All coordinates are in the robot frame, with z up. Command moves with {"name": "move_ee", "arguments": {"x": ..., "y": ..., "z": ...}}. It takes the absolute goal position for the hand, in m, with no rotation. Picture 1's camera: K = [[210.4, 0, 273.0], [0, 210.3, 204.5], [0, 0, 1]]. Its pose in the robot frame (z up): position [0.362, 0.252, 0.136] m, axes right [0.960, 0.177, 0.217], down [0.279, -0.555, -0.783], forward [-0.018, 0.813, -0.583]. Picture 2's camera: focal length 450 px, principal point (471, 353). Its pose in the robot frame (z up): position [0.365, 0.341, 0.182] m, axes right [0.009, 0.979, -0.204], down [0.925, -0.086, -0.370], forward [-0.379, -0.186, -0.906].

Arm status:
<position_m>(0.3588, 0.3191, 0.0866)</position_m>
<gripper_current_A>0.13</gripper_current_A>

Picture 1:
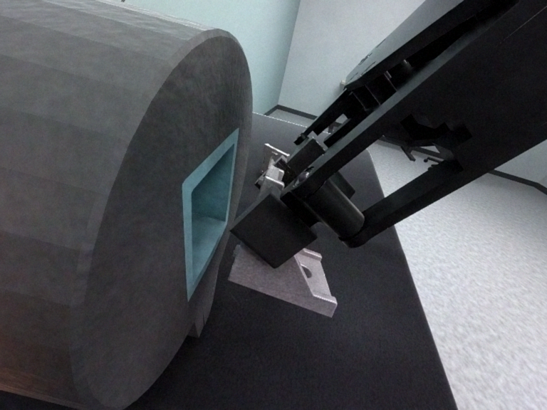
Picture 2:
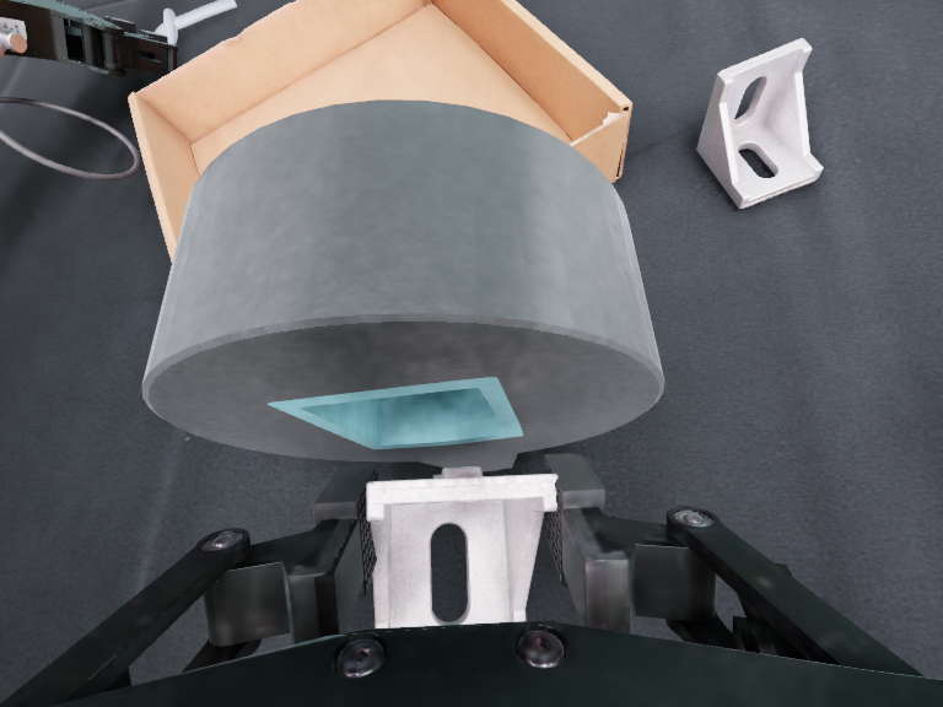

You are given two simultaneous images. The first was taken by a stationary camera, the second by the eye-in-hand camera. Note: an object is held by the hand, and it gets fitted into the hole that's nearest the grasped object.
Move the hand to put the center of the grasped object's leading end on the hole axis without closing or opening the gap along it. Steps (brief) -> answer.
Now at (0.3588, 0.3191, 0.0866)
Move by (0.0003, -0.0066, 0.0031)
x: 0.3588 + 0.0003 = 0.3591
y: 0.3191 - 0.0066 = 0.3125
z: 0.0866 + 0.0031 = 0.0897
Answer: {"name": "move_ee", "arguments": {"x": 0.3591, "y": 0.3125, "z": 0.0897}}
